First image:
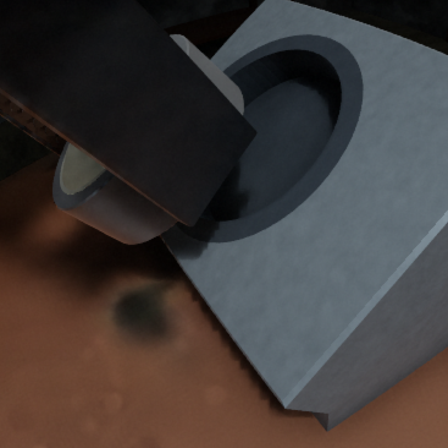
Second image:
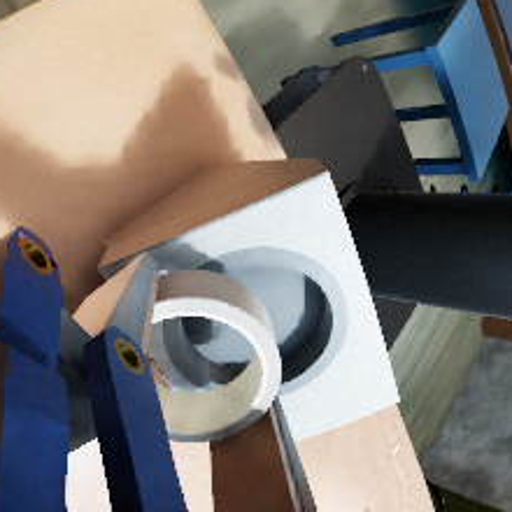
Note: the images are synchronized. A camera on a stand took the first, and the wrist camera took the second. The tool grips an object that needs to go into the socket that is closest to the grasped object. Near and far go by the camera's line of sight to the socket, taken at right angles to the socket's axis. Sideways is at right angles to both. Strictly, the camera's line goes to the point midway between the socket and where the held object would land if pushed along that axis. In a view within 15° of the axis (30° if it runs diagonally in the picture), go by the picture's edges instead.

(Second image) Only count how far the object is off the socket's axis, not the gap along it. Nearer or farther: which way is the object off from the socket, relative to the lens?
Nearer
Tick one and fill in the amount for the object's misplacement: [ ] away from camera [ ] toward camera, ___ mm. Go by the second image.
Toward camera, 3 mm
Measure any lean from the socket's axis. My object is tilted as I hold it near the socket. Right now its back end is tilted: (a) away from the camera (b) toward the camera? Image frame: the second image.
b
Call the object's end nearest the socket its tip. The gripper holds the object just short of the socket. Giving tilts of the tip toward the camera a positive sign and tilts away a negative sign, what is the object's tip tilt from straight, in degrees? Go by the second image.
-5°
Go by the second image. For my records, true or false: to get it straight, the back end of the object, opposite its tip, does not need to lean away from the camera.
False
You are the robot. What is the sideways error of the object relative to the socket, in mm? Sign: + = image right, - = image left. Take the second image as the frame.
-19 mm
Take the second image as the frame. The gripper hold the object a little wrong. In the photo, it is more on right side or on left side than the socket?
Left side
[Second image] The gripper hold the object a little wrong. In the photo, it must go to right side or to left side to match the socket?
Right side
